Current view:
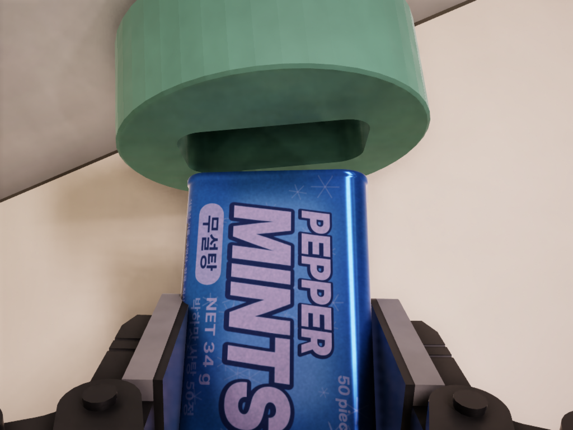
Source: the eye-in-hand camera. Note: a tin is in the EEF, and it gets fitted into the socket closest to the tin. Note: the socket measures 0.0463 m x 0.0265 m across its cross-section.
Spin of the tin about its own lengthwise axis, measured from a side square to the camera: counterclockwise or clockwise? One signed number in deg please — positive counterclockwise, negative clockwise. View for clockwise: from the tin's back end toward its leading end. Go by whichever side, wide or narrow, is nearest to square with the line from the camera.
8
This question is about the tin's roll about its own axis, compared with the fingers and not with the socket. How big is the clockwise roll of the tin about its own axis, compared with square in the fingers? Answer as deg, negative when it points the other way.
-9
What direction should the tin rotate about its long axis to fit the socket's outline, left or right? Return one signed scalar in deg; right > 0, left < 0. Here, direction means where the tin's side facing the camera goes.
6
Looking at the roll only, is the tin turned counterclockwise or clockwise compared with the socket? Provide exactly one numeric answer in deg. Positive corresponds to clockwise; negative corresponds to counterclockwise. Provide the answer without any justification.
-6
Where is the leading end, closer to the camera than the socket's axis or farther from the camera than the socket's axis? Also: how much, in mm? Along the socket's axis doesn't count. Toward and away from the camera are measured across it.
0.5 mm closer
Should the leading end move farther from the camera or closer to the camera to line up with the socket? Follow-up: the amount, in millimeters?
0.5 mm farther
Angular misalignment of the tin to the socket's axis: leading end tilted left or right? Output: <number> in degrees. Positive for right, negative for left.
7
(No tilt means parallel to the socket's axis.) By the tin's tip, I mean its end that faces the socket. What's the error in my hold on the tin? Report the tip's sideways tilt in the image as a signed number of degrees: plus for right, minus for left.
7°
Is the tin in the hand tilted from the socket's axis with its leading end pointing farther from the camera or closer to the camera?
Farther
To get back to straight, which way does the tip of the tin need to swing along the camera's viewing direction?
Toward the camera
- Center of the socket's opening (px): [275, 148]
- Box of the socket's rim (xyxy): [171, 116, 374, 175]
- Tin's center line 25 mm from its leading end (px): [276, 290]
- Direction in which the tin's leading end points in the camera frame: [0.03, -0.94, 0.34]
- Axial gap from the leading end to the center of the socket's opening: 10.9 mm
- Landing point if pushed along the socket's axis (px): [276, 147]
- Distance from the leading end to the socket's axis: 0.5 mm
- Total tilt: 8°
